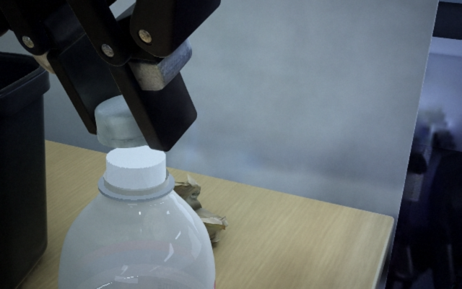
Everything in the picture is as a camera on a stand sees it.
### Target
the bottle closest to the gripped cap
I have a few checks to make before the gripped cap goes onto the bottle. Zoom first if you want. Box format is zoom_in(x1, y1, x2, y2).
zoom_in(60, 90, 180, 210)
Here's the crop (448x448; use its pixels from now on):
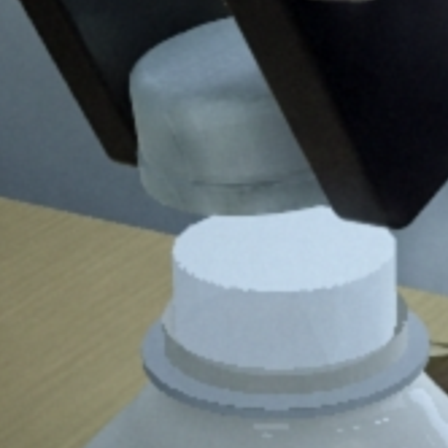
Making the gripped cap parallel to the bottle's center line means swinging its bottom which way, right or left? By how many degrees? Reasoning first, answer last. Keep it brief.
Bottom at [284, 157]
10 mm back along its center line: [268, 64]
If it were straight, that would be at [282, 63]
The difference has a component of 14.0 px left
At about 10.36 px/mm, that's 14.0 / 10.36 = 1.4 mm
Its rear end leans asin(1.4 / 10) = 8° that way, so its bottom points right
Answer: left, 8°
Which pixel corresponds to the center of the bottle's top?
[285, 244]
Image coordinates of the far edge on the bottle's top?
[284, 201]
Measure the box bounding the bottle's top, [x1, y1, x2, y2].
[172, 202, 395, 291]
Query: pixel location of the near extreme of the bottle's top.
[286, 292]
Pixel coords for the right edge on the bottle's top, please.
[397, 242]
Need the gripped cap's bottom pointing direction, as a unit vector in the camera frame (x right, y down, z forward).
[0.09, 0.91, 0.41]
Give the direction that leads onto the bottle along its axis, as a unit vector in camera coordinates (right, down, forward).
[-0.05, 0.92, 0.38]
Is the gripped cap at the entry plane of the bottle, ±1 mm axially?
no
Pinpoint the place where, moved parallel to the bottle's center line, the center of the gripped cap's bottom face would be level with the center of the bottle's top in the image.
[286, 237]
